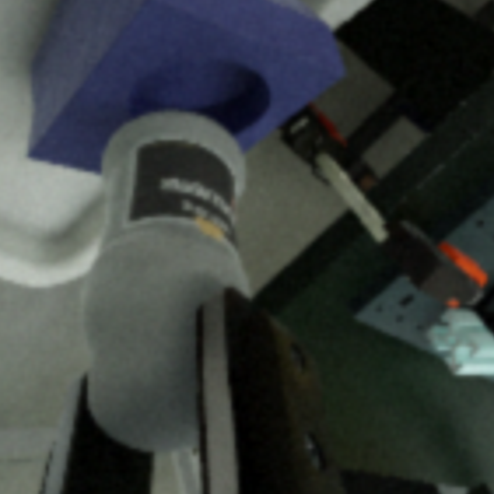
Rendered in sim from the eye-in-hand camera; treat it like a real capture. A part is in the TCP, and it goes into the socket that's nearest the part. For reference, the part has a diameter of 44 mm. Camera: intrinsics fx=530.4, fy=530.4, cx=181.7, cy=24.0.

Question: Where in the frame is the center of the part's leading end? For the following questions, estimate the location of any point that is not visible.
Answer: [173, 169]
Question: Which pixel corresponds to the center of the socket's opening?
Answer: [199, 104]
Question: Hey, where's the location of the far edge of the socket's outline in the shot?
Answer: [200, 142]
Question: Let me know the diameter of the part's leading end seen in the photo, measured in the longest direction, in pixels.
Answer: 142
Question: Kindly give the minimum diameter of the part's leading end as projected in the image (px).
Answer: 114
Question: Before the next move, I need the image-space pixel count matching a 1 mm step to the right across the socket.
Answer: 2.9
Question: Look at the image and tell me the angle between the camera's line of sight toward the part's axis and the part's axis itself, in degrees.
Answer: 39
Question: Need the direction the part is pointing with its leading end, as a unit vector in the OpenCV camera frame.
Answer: [0.02, -0.41, 0.91]
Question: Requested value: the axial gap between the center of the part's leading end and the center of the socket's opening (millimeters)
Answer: 24.3
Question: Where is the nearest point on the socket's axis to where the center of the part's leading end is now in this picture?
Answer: [205, 169]
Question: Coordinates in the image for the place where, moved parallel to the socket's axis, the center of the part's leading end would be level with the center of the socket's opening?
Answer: [170, 104]
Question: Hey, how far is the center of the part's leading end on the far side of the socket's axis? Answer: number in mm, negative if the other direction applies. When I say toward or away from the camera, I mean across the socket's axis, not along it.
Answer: -1.5
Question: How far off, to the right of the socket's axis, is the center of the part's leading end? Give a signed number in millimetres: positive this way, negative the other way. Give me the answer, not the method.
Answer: -9.7
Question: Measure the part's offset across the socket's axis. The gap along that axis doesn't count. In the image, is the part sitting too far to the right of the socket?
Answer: No
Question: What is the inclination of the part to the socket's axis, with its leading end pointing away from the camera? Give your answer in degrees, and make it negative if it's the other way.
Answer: 23
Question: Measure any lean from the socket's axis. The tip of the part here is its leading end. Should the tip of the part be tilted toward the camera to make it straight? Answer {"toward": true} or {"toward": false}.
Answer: {"toward": true}
